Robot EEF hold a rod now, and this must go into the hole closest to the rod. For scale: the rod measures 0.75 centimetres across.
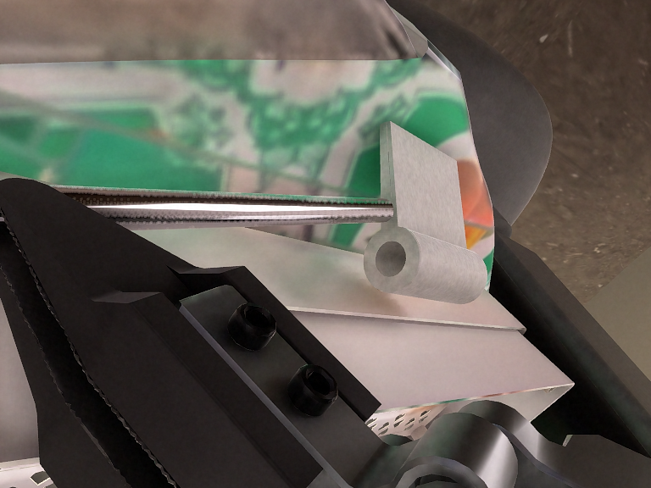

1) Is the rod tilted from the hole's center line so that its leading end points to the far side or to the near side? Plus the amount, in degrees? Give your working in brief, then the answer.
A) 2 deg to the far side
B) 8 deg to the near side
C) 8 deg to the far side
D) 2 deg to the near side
If it were straight, the rod would be seen about 37° from end-on
It's seen about 29° from end-on
Its back end leans 37 - 29 = 8° to the near side, so its leading end points to the far side
Answer: C
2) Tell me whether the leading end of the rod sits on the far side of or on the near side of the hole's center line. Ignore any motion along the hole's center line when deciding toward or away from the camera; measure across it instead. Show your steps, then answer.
Leading end at (383, 210), hole at (390, 258)
Gap along the axis ≈ 3.6 mm
Pushed straight in, it lands at (389, 212)
Its miss has a component of 14.7 px to the far side
Scale that way ≈ 2.58 px/mm
Offset = 14.7 / 2.58 = 5.7 mm
Answer: Far side
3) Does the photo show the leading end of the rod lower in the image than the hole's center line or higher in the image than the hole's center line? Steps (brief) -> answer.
Leading end at (383, 210), hole at (390, 258)
Gap along the axis ≈ 3.6 mm
Pushed straight in, it lands at (389, 212)
Its miss has a component of 43.8 px toward the top of the picture
Scale that way ≈ 3.13 px/mm
Offset = 43.8 / 3.13 = 14.0 mm
Answer: Higher
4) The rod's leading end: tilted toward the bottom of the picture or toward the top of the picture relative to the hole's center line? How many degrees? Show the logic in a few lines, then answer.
Leading end at (383, 210)
50 mm back along its center line: (281, 210)
If it were straight, that would be at (269, 168)
The difference has a component of 36.2 px toward the bottom of the picture
At about 4.11 px/mm, that's 36.2 / 4.11 = 8.8 mm
Its back end leans asin(8.8 / 50) = 10° that way, so its leading end points toward the top of the picture
Answer: Up, 10 deg
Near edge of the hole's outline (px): (405, 263)
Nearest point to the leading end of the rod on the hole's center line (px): (384, 257)
